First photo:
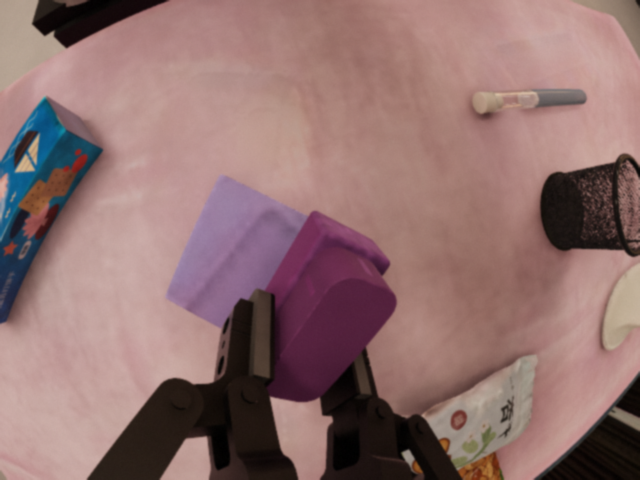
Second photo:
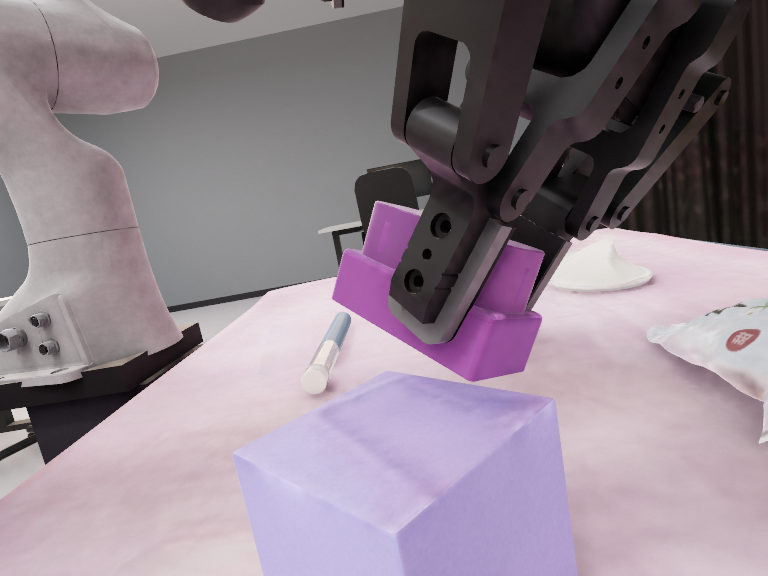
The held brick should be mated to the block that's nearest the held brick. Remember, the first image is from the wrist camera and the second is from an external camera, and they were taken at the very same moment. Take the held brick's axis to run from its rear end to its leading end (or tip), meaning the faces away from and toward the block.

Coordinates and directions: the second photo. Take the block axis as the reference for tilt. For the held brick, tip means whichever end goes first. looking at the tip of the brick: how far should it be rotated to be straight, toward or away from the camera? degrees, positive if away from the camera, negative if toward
-4.0°

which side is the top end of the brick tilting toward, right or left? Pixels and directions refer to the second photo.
right

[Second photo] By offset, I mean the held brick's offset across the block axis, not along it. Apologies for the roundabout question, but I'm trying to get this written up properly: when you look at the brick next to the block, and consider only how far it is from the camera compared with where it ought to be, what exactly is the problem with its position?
It's too far from the camera

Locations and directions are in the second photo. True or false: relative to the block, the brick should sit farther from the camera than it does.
False

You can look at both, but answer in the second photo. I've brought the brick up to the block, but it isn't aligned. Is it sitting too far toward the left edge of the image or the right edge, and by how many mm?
The right edge, 15 mm

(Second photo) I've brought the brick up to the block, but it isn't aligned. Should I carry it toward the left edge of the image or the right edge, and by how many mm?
The left edge, 15 mm

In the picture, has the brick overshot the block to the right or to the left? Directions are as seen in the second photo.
It has overshot to the right.
